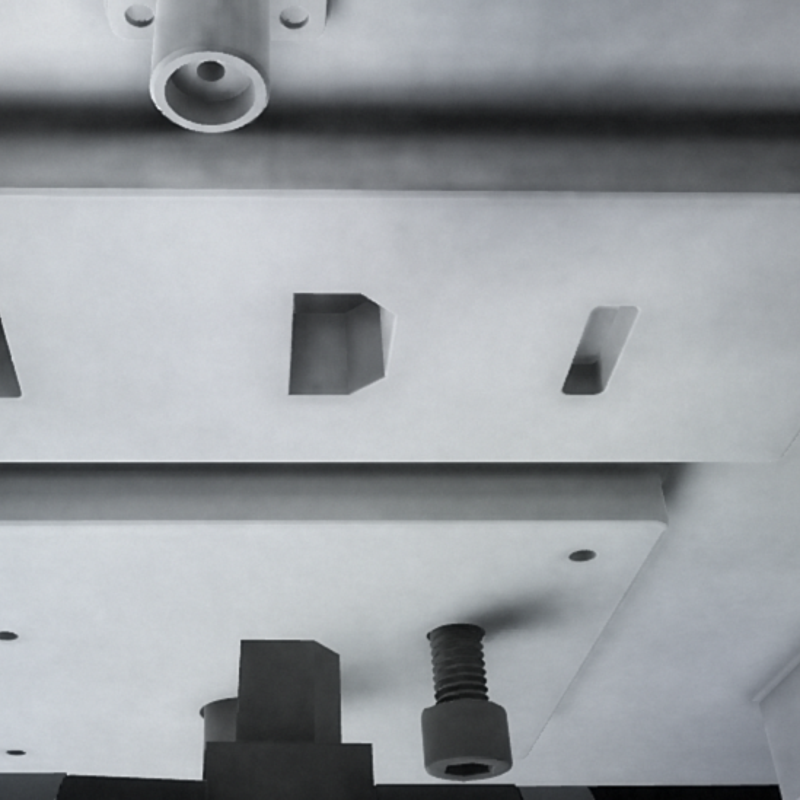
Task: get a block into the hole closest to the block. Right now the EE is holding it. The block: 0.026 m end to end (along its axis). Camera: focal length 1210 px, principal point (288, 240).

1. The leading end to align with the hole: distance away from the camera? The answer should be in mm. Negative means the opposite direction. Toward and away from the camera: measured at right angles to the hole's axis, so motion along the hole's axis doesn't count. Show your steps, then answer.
Leading end at (290, 696), hole at (339, 348)
Gap along the axis ≈ 34.4 mm
Pushed straight in, it lands at (286, 358)
Its miss has a component of 8.1 px away from the camera
Scale that way ≈ 5.34 px/mm
Offset = 8.1 / 5.34 = 1.5 mm
Answer: -1.5

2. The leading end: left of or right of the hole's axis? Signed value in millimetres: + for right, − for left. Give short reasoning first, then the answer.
Leading end at (290, 696), hole at (339, 348)
Gap along the axis ≈ 34.4 mm
Pushed straight in, it lands at (286, 358)
Its miss has a component of 53.6 px left
Scale that way ≈ 9.72 px/mm
Offset = 53.6 / 9.72 = 5.5 mm
Answer: -5.5

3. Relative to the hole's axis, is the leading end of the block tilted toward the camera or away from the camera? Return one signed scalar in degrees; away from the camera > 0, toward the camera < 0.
14

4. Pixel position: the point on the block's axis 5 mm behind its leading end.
(289, 751)

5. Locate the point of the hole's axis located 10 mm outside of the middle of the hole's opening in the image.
(343, 434)

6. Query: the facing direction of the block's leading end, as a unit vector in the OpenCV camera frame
[0.01, -0.61, 0.79]

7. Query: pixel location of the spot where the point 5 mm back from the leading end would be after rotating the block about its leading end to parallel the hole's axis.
(291, 757)

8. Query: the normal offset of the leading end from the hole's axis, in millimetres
5.7 mm
